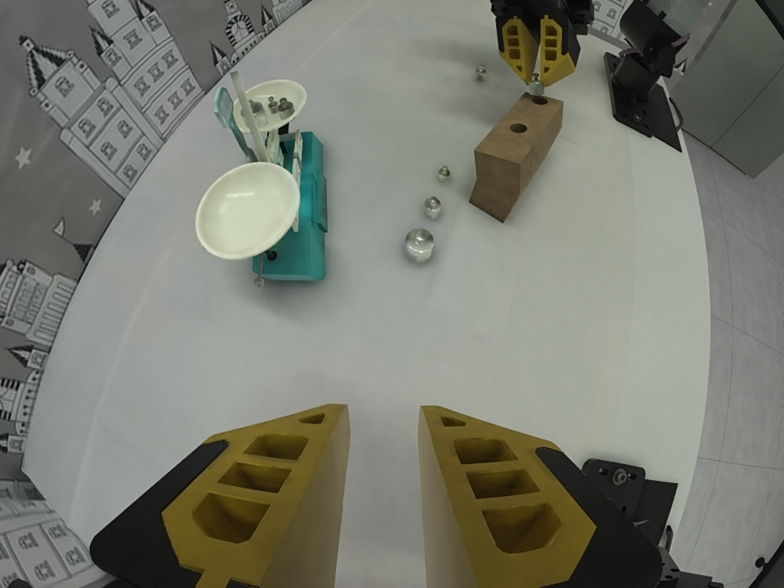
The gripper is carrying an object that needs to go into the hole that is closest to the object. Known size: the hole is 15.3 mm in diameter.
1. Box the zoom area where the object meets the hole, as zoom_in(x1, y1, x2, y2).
zoom_in(490, 40, 590, 140)
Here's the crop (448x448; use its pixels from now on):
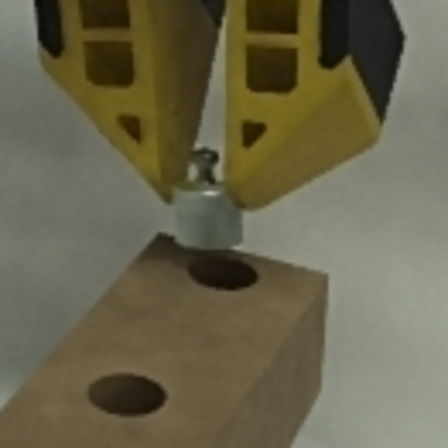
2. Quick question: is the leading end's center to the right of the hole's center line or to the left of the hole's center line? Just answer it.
left
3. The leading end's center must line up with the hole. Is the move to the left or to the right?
right
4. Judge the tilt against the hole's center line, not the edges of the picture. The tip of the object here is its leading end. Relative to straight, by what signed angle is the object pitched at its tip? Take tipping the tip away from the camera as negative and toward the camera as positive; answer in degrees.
+14°
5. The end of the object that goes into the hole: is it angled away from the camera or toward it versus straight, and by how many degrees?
Toward the camera, 14°
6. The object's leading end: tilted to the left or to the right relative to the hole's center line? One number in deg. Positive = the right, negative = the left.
3
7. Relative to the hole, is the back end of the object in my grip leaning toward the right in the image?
No
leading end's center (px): (209, 242)
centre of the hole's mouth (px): (223, 273)
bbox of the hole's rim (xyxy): [187, 257, 258, 290]
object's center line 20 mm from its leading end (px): (204, 154)
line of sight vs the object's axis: 76°
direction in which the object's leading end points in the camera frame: [0.21, 0.69, 0.69]
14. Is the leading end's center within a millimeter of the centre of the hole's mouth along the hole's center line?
no
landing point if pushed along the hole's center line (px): (209, 265)
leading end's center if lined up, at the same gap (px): (223, 250)
